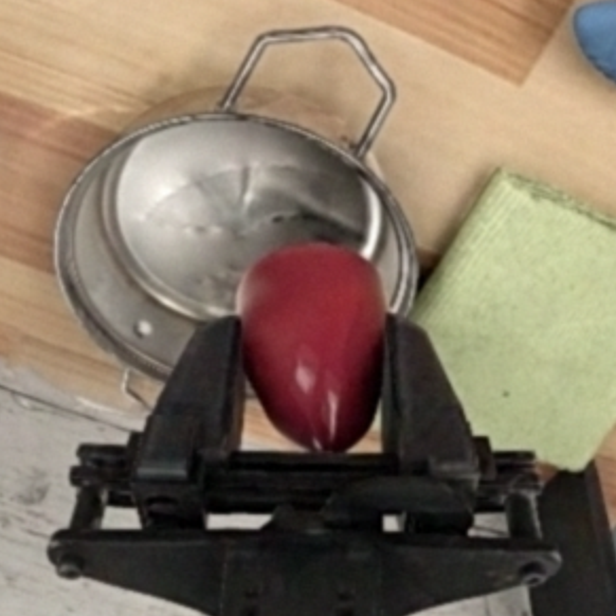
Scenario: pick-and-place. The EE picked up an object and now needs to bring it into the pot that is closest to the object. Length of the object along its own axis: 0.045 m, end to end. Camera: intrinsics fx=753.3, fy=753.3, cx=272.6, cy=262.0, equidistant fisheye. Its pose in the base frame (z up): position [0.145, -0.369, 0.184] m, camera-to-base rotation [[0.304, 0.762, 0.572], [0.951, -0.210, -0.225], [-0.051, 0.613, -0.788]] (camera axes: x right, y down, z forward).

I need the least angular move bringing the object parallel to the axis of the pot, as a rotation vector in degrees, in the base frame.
[-1, -4, 0]
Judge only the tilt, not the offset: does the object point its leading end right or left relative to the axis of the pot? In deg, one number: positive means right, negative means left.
-1
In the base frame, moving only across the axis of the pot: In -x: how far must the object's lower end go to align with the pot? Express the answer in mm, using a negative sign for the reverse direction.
11
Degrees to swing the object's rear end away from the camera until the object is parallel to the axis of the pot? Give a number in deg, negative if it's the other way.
-4
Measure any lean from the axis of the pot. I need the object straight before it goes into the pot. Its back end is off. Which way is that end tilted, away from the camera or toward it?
Away from the camera.
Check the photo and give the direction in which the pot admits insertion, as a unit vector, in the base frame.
[0.00, 0.00, -1.00]
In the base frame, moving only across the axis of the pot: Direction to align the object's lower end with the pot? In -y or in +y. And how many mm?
-y, 18 mm
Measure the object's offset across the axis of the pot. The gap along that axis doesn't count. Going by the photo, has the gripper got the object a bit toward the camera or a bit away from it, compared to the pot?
A bit away from the camera, 4 mm.
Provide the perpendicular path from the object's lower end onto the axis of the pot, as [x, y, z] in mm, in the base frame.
[-11.1, -18.4, 0.0]
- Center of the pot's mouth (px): [234, 278]
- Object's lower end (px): [312, 301]
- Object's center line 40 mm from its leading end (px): [310, 424]
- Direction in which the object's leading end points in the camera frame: [0.05, -0.67, 0.74]
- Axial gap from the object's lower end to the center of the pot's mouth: 2 mm
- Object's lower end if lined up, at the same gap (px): [233, 284]
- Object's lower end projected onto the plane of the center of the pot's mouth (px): [312, 295]
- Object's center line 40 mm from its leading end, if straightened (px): [310, 416]
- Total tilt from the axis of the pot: 4°
